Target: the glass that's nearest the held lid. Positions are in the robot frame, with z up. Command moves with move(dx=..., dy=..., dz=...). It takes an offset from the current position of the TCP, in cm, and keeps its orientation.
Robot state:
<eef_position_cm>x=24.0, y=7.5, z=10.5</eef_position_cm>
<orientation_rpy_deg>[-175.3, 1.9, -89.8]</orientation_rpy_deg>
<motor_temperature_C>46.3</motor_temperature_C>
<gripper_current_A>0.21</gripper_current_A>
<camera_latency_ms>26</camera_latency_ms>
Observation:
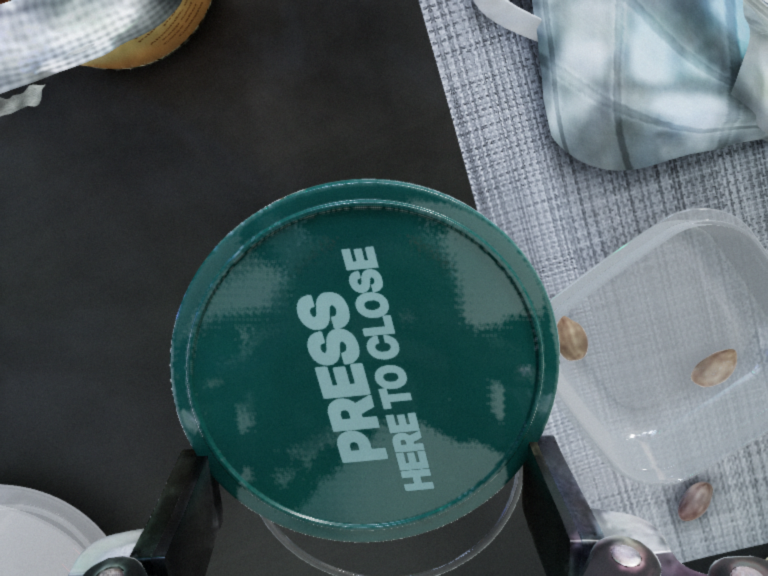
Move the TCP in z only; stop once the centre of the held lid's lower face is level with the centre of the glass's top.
move(dx=0.0, dy=0.0, dz=-0.6)
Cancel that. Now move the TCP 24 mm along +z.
move(dx=0.0, dy=0.0, dz=2.4)
